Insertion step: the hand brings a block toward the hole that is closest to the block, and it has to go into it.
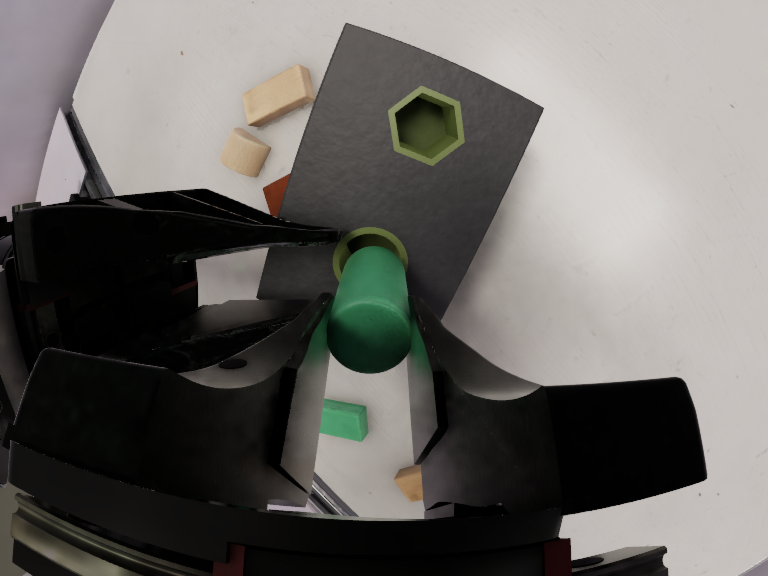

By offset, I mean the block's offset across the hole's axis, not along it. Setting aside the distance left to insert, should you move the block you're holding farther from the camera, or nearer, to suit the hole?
Nearer
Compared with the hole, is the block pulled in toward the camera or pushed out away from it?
Pushed out
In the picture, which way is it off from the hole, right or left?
right
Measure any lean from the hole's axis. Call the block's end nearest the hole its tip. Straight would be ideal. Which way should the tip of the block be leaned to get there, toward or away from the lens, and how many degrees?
Toward the lens, 4.2°
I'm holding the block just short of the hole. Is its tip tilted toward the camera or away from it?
Away from the camera.
